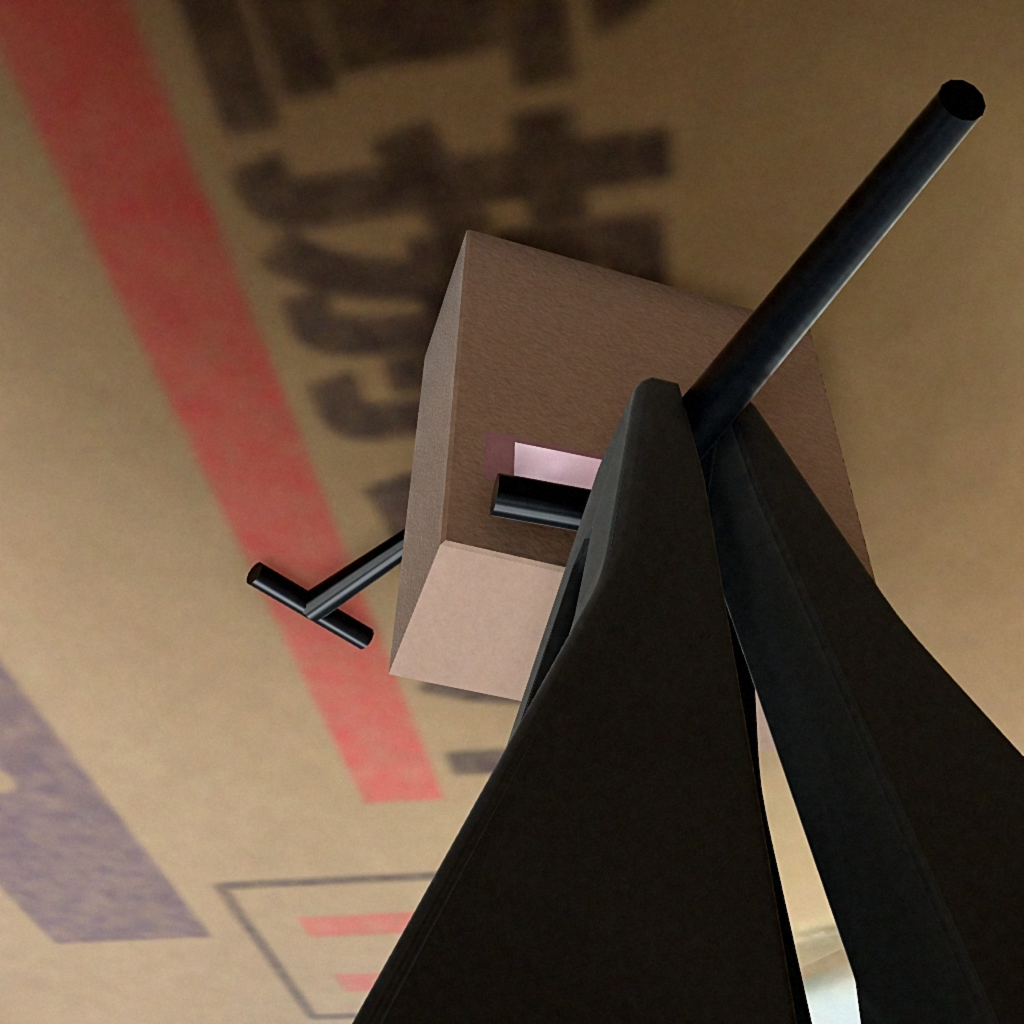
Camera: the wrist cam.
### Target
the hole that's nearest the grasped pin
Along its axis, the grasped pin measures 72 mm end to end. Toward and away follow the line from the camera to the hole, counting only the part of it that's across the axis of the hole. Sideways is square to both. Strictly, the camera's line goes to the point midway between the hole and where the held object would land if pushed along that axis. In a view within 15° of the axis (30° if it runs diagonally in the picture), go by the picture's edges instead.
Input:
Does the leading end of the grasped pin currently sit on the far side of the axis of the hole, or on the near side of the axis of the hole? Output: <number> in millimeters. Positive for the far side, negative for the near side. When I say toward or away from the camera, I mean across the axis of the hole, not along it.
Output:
-12.1
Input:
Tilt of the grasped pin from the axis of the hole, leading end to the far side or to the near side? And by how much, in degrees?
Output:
24 degrees to the far side
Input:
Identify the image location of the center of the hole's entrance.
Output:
(633, 489)
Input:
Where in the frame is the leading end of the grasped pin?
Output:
(613, 524)
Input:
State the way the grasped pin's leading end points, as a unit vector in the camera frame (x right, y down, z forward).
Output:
[-0.19, 0.33, 0.92]
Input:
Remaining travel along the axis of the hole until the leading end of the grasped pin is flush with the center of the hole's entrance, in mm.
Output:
4.2 mm
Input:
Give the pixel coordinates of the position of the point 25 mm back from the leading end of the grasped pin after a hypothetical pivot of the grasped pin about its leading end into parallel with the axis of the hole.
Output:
(706, 353)
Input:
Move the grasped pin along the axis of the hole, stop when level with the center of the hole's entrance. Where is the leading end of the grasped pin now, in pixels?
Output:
(600, 548)
